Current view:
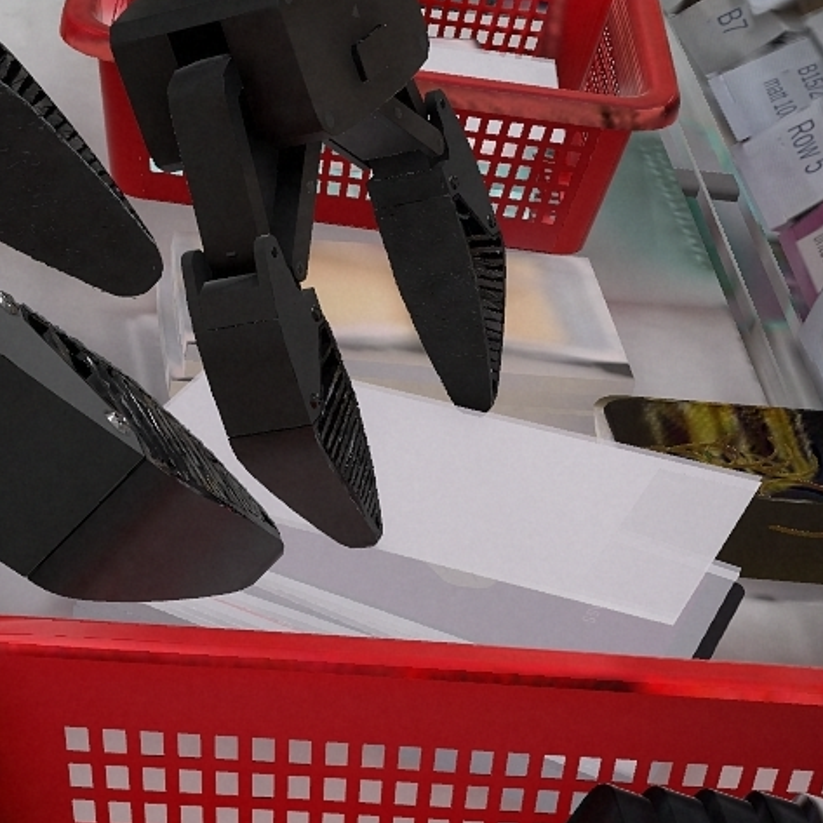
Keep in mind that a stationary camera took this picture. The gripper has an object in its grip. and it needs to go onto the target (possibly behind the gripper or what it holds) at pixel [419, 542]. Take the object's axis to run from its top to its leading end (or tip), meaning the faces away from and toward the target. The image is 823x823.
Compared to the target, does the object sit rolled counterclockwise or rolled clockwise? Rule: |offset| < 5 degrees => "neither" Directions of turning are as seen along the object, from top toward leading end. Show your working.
Across its leading end, its midline runs from (162, 412) to (719, 551)
Matched to the target, that would run from (159, 415) to (720, 548)
So it's rolled about 1° clockwise
Answer: neither

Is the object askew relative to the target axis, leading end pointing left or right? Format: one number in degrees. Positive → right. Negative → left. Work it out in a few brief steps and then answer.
Leading end at (430, 479)
10 mm back along its center line: (432, 449)
If it were straight, that would be at (435, 450)
The difference has a component of 3.4 px left
At about 3.45 px/mm, that's 3.4 / 3.45 = 1.0 mm
Its top leans asin(1.0 / 10) = 6° that way, so its leading end points right
Answer: 6

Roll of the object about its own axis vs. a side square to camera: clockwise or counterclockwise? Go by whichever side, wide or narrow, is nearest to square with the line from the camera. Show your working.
Across its leading end, its midline runs from (162, 412) to (719, 551)
Square to the camera, that would run from (132, 458) to (730, 500)
So it's rolled about 20° clockwise
Answer: Clockwise

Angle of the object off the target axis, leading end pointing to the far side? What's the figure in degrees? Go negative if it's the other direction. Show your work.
If it were straight, the object would be seen about 59° from end-on
It's seen about 61° from end-on
Its top leans 61 - 59 = 2° to the far side, so its leading end points to the near side
Answer: -2
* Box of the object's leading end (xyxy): [93, 355, 761, 625]
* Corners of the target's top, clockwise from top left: (86, 516), (214, 392), (742, 568), (659, 718)
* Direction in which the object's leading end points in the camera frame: [-0.04, 0.90, 0.44]
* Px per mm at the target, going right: 3.4

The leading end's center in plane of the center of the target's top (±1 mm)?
No
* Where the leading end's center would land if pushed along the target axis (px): (419, 541)
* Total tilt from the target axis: 6 degrees
